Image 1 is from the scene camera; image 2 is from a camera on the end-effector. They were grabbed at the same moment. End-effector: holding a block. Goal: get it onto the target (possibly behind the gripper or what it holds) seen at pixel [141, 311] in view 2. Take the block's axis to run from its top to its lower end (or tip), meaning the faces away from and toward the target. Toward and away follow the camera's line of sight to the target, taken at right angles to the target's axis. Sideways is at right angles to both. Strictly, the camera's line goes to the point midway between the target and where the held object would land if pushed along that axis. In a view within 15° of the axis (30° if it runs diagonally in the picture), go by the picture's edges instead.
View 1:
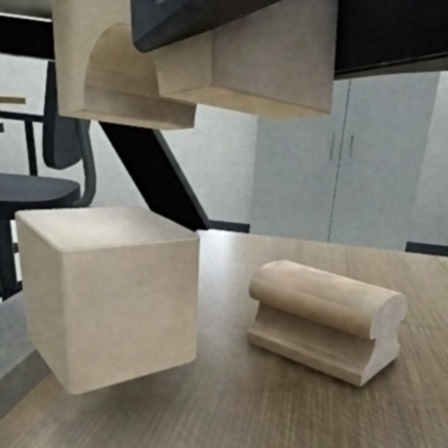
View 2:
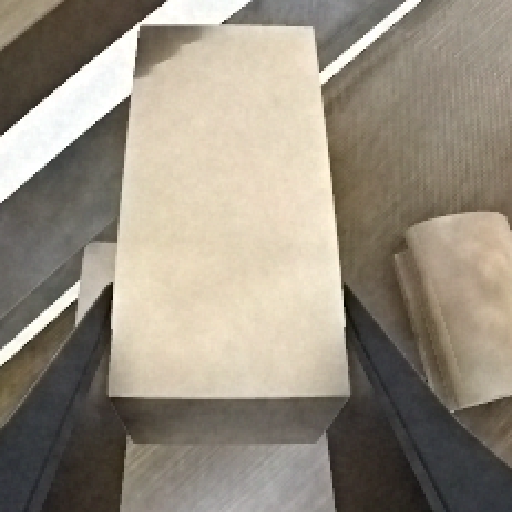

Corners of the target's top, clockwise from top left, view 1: (9, 209), (141, 205), (208, 236), (58, 249)
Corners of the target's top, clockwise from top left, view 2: (83, 238), (214, 243), (206, 388), (67, 379)
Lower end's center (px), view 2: (223, 270)
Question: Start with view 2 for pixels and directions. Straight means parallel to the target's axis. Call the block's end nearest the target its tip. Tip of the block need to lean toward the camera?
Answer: No
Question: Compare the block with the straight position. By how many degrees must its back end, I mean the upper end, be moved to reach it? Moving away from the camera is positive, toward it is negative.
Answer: -7°
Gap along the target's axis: 22.3 mm
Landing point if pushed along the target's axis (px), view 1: (180, 215)
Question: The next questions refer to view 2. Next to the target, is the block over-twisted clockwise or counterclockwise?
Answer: counterclockwise
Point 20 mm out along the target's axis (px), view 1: (104, 120)
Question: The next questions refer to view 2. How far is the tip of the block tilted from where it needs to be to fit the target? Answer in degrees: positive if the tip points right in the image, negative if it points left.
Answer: -6°
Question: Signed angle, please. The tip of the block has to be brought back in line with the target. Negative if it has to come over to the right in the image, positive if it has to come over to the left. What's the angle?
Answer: -6°
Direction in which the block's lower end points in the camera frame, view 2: [-0.04, 0.52, 0.86]
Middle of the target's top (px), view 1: (108, 223)
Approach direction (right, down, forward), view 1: [-0.12, 0.93, 0.36]
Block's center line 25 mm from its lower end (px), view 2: (226, 193)
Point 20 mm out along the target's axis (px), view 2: (124, 284)
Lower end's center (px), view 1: (182, 115)
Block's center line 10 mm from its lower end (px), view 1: (181, 65)
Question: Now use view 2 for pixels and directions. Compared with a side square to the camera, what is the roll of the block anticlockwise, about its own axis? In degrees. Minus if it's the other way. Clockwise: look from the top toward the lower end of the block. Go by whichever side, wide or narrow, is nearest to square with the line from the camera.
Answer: +2
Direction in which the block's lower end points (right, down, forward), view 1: [-0.05, 0.97, 0.22]
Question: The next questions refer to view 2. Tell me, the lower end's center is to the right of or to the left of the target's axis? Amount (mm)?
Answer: Right, 17.3 mm
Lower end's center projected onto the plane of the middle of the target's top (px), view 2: (228, 302)
